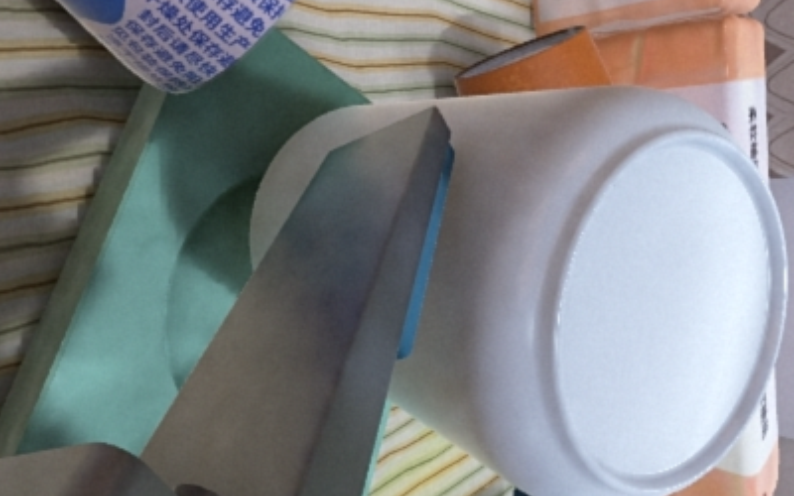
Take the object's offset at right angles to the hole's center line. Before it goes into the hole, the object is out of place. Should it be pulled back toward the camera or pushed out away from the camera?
Pulled back
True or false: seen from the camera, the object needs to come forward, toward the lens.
True
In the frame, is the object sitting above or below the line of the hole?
Above
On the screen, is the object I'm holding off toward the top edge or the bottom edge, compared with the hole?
top
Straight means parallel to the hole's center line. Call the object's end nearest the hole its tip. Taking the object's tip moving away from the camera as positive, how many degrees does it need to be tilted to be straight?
-15°
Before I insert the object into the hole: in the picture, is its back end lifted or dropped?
Dropped
